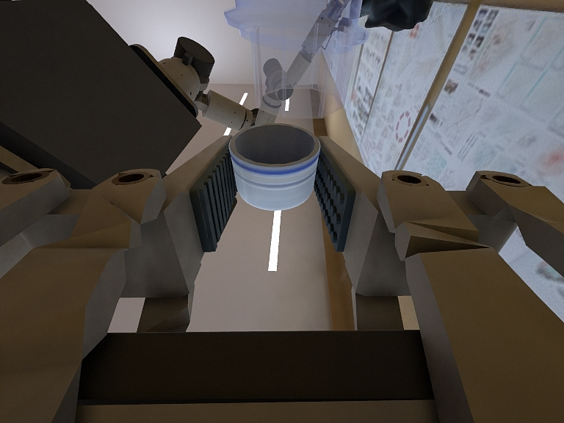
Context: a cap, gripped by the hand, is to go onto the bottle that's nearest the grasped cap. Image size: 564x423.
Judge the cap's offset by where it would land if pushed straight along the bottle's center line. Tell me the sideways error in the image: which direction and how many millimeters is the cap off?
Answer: Left, 8.2 mm
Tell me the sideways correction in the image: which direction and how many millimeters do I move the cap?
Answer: Right, 8.2 mm
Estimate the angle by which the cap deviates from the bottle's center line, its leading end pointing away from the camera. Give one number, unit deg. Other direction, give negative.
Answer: +1
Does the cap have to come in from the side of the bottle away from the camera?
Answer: Yes
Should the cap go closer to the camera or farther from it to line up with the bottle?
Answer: Closer
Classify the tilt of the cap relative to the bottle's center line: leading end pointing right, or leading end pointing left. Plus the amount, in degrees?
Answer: right, 1°
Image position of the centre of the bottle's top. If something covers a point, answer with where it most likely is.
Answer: (299,101)
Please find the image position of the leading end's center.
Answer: (274,141)
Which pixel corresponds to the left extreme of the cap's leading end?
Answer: (229,140)
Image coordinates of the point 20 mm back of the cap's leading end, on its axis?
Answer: (275,184)
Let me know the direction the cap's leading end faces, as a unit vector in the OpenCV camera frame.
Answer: [0.01, -0.70, -0.71]
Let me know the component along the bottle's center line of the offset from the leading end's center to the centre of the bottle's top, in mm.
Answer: 14.8 mm
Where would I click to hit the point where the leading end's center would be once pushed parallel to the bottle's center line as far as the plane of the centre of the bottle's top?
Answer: (273,99)
